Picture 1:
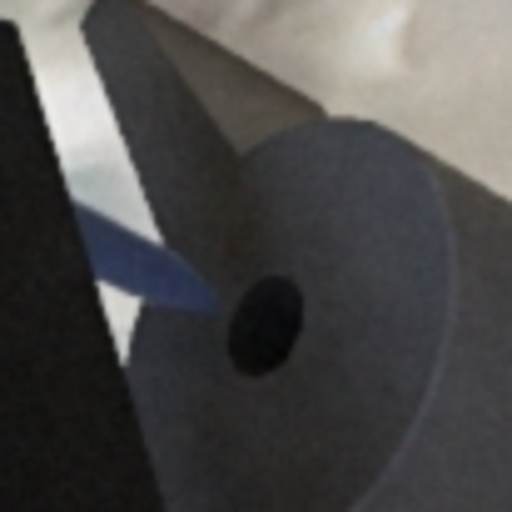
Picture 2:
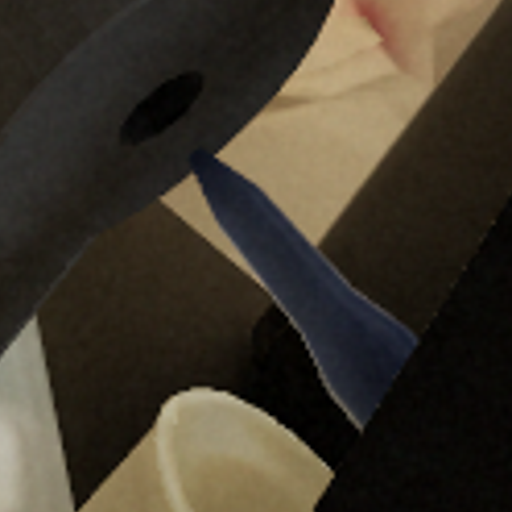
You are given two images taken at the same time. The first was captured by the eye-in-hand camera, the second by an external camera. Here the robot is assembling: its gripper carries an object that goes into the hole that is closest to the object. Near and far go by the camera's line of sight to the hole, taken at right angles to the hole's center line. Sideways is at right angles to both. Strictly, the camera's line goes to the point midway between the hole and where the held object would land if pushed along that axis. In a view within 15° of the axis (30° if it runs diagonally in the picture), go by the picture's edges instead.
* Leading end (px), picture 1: x=215, y=304
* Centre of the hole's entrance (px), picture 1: x=265, y=324
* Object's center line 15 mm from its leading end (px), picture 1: x=102, y=249
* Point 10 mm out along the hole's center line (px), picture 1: x=193, y=287
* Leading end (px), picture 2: x=194, y=153
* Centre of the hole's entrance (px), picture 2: x=161, y=109
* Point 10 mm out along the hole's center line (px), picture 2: x=219, y=178
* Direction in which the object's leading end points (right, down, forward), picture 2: [-0.58, -0.71, 0.41]
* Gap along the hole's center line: 5.7 mm
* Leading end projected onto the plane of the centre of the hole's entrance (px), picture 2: x=162, y=114
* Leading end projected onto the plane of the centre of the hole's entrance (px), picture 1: x=255, y=325
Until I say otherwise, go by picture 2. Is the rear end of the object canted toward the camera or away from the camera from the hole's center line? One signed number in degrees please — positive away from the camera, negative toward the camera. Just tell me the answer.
2
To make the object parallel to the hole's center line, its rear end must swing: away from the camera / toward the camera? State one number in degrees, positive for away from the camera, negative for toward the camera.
-2
